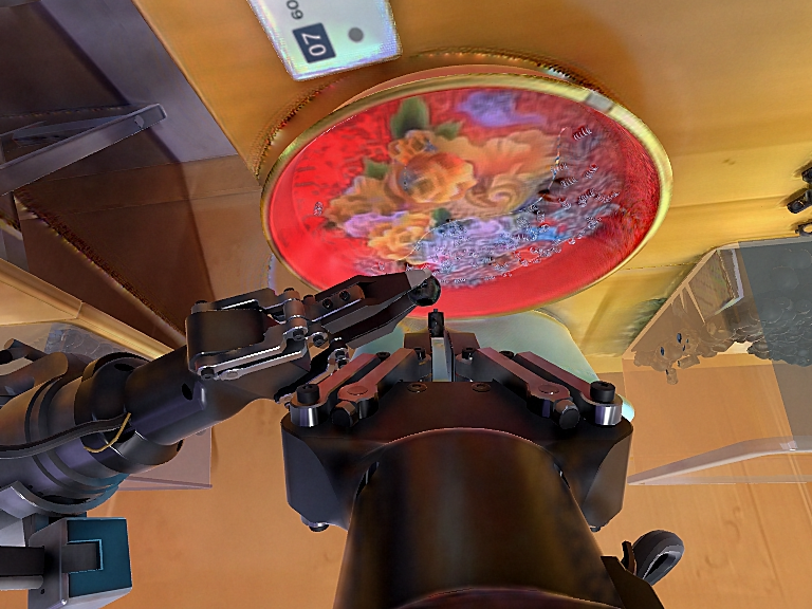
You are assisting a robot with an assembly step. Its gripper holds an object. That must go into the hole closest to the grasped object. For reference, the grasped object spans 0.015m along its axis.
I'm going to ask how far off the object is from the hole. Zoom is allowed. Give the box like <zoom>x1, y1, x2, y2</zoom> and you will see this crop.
<zoom>390, 270, 500, 380</zoom>
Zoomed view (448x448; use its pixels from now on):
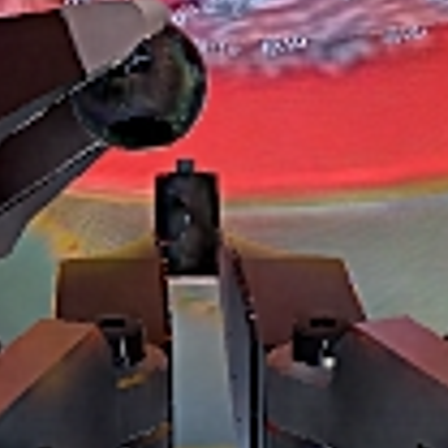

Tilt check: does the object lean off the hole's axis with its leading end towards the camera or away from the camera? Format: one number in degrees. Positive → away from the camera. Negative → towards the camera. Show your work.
If it were straight, the object would be seen about 65° from end-on
It's seen about 82° from end-on
Its tail end leans 82 - 65 = 17° away from the camera, so its leading end points towards the camera
Answer: -17

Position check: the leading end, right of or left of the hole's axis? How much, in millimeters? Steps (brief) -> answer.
Leading end at [185, 159], hole at [140, 132]
Gap along the axis ≈ 5.2 mm
Pushed straight in, it lands at [184, 123]
Its miss has a component of 44.7 px right
Scale that way ≈ 7.79 px/mm
Offset = 44.7 / 7.79 = 5.7 mm
Answer: right, 5.7 mm

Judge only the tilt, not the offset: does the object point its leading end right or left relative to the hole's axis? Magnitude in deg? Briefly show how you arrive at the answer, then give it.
Leading end at [185, 159]
10 mm back along its center line: [187, 238]
If it were straight, that would be at [188, 232]
The difference has a component of 0.8 px left
At about 8.01 px/mm, that's 0.8 / 8.01 = 0.1 mm
Its tail end leans asin(0.1 / 10) = 1° that way, so its leading end points right
Answer: right, 1°

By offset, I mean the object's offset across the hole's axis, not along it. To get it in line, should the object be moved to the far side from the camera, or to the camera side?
To the far side from the camera, 2.3 mm.

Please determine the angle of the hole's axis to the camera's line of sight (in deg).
64°

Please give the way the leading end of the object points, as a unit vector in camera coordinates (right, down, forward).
[-0.01, -0.99, 0.16]
